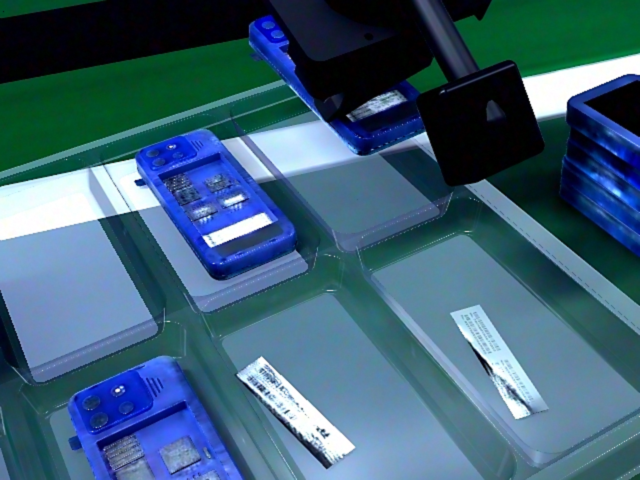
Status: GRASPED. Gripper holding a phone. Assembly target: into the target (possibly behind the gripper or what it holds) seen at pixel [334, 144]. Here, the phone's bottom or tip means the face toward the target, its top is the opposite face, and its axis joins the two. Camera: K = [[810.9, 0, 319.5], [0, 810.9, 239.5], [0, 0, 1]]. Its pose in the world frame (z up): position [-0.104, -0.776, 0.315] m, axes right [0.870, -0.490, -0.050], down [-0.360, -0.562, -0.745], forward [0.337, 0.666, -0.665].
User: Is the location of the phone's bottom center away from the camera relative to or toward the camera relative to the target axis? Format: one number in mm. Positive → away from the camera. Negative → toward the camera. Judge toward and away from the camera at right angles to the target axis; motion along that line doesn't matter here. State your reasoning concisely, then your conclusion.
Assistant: Bottom at [332, 84], target at [334, 144]
Gap along the axis ≈ 37.5 mm
Pushed straight in, it lands at [334, 135]
Its miss has a component of 8.6 px away from the camera
Scale that way ≈ 0.91 px/mm
Offset = 8.6 / 0.91 = 9.5 mm
So: 9.5
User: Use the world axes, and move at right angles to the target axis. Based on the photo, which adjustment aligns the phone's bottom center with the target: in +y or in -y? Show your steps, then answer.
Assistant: Move right ≈ -0.6 mm, along [0.88, -0.48, 0.00]
Move away from the camera ≈ -9.4 mm, along [0.48, 0.88, 0.00]
y: -0.6 × -0.48 + -9.4 × 0.88 = -8.0 mm
So: -y
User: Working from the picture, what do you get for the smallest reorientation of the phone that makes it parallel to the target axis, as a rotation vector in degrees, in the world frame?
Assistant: [-8, -1, 0]
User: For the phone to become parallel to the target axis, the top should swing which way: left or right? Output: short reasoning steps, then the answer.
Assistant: Bottom at [332, 84]
10 mm back along its center line: [333, 70]
If it were straight, that would be at [331, 69]
The difference has a component of 1.4 px right
At about 1.68 px/mm, that's 1.4 / 1.68 = 0.8 mm
Its top leans asin(0.8 / 10) = 5° that way, so its bottom points left
So: left
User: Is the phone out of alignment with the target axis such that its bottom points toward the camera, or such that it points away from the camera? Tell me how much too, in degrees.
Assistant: away, 7°
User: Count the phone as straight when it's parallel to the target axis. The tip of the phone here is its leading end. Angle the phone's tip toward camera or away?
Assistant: toward
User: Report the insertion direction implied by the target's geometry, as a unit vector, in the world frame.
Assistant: [0.00, 0.00, -1.00]
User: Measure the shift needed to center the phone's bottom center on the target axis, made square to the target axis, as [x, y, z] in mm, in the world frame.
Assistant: [-5.0, -8.0, 0.0]
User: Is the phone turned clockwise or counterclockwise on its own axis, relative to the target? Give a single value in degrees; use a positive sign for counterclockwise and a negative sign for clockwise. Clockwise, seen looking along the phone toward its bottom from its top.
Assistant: 3
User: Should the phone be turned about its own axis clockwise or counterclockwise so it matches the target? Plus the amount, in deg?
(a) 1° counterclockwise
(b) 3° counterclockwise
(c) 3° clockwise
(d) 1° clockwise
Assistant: c
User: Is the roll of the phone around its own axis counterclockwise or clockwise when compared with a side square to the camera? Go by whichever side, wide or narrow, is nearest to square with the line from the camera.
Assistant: counterclockwise
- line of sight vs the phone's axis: 53°
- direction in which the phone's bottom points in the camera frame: [-0.03, 0.66, 0.75]
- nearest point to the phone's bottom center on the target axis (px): [331, 92]
